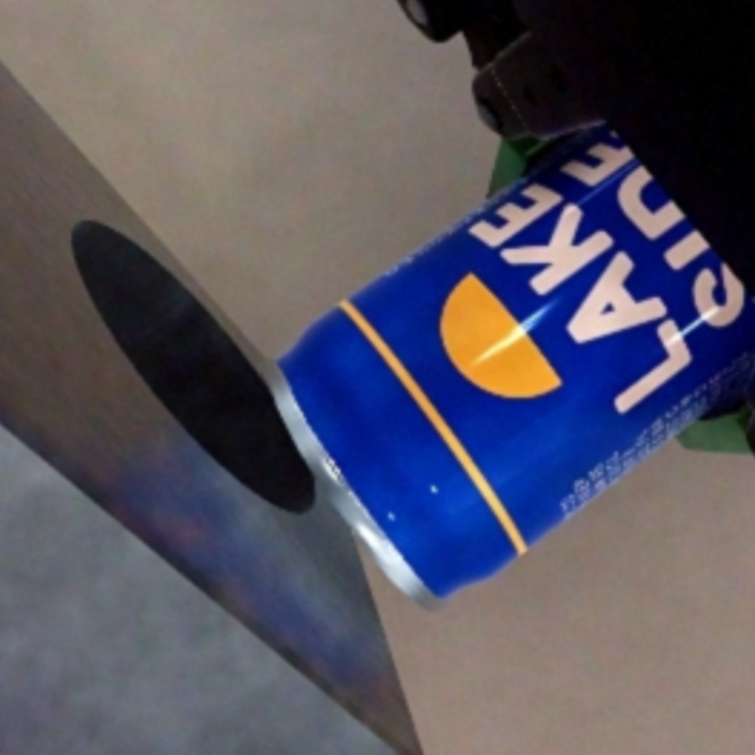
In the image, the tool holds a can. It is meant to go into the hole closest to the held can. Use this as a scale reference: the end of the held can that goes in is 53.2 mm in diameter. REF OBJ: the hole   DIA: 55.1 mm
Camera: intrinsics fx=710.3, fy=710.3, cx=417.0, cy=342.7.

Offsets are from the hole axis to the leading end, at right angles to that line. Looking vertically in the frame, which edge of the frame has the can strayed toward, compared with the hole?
The bottom edge
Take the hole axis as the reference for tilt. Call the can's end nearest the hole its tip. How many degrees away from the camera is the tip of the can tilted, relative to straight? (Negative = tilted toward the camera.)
-6°
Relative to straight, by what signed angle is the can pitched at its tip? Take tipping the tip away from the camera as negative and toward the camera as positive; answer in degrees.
+6°
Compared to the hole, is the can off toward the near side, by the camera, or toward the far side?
Toward the far side, 12.0 mm.
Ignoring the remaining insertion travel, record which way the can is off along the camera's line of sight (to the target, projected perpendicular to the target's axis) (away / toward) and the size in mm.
Away, 12.0 mm
